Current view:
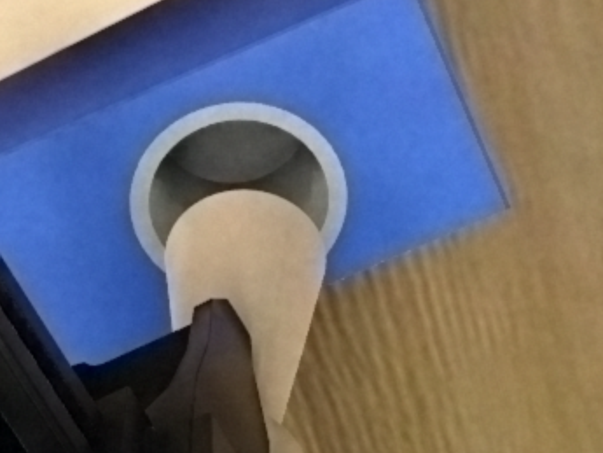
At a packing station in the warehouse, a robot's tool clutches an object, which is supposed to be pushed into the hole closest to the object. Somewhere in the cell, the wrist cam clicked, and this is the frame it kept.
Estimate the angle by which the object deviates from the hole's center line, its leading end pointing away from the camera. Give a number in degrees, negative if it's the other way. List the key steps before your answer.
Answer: Leading end at [245, 257]
10 mm back along its center line: [242, 296]
If it were straight, that would be at [248, 292]
The difference has a component of 3.3 px further from the camera
At about 5.99 px/mm, that's 3.3 / 5.99 = 0.6 mm
Its rear end leans asin(0.6 / 10) = 3° that way, so its leading end points nearer to the camera
Answer: -3
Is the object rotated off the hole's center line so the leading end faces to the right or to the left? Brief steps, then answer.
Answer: Leading end at [245, 257]
10 mm back along its center line: [242, 296]
If it were straight, that would be at [248, 292]
The difference has a component of 6.3 px to the left
At about 6.92 px/mm, that's 6.3 / 6.92 = 0.9 mm
Its rear end leans asin(0.9 / 10) = 5° that way, so its leading end points to the right
Answer: Right
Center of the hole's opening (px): [239, 202]
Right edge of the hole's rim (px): [328, 194]
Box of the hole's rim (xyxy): [148, 119, 328, 280]
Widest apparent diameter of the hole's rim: 180 px
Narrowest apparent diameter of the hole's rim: 159 px
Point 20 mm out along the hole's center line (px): [244, 264]
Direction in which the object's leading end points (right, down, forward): [0.00, -0.41, 0.91]
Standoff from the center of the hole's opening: 17.4 mm
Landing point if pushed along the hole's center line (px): [241, 203]
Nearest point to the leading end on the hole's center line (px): [243, 255]
